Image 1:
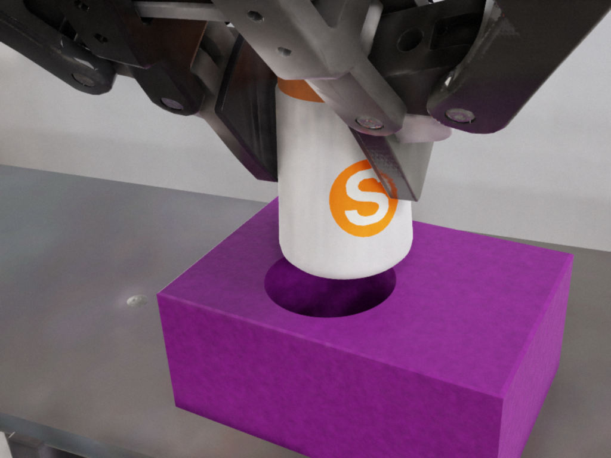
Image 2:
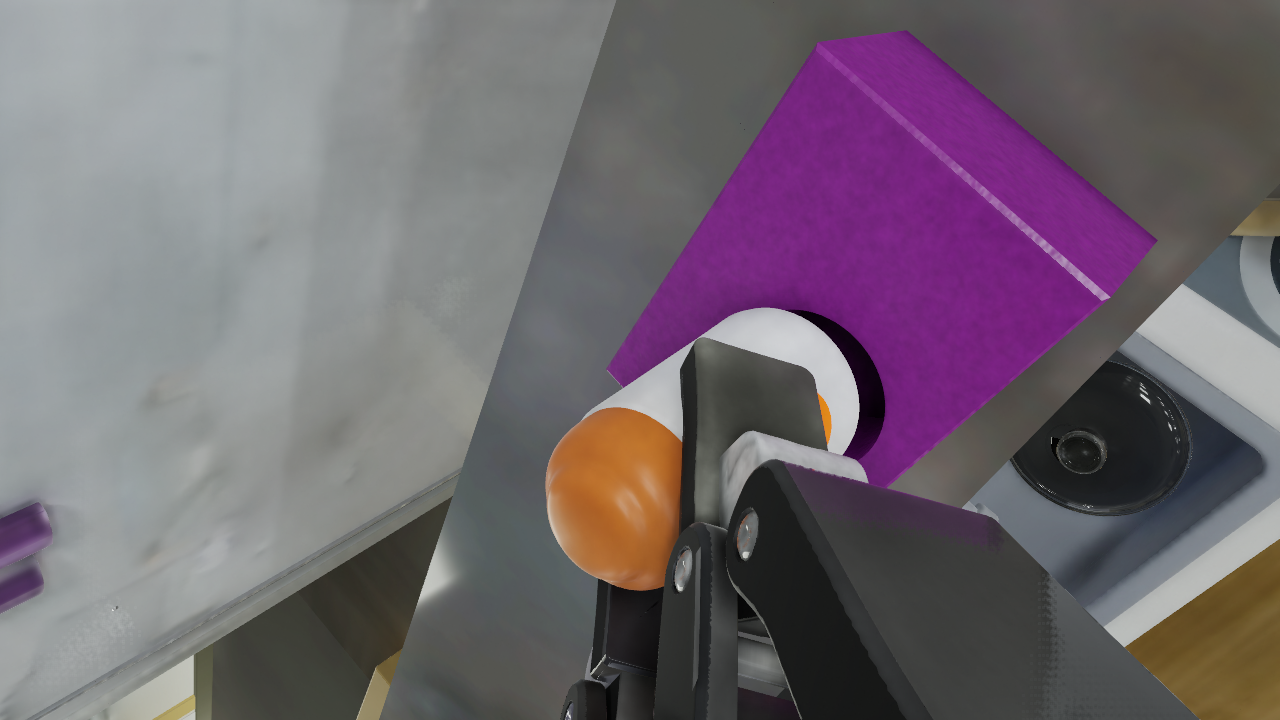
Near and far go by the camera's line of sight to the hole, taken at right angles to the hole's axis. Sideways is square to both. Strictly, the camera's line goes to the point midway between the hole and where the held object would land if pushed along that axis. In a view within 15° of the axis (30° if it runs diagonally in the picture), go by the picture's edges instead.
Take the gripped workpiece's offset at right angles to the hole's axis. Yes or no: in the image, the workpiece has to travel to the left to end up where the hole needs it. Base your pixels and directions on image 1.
Yes
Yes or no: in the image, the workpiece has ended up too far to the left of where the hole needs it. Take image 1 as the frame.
No
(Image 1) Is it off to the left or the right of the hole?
right
